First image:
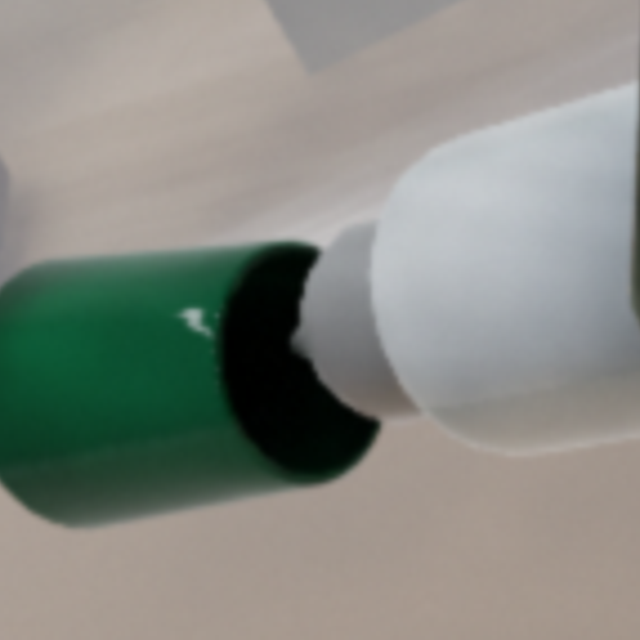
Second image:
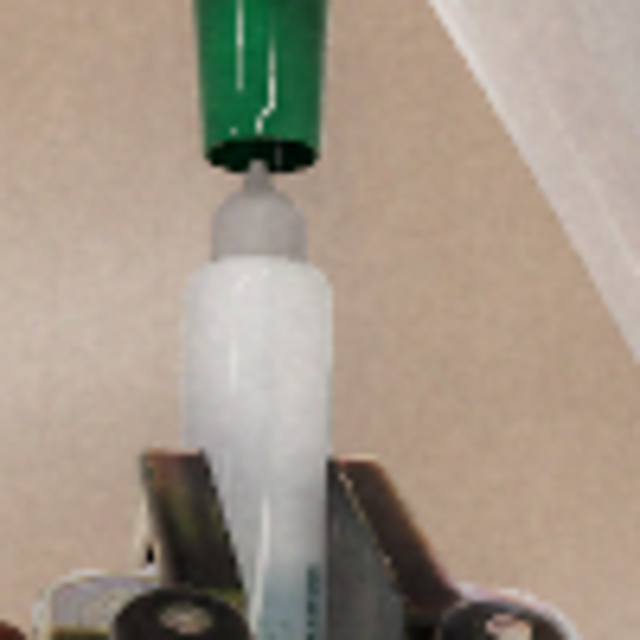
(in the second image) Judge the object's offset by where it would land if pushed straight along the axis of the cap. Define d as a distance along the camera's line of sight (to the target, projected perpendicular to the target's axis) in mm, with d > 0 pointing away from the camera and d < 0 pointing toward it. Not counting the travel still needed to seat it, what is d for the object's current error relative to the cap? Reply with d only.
-2.2

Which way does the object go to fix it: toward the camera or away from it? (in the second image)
Away from the camera, 2.2 mm.

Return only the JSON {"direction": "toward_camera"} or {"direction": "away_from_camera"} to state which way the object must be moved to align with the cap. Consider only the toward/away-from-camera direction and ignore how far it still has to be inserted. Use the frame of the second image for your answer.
{"direction": "away_from_camera"}

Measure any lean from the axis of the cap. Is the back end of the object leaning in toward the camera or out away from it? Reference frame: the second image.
toward

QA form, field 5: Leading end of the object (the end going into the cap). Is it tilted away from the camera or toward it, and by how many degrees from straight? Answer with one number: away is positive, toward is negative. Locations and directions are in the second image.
4°

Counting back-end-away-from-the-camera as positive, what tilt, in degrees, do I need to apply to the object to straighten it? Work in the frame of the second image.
4 degrees
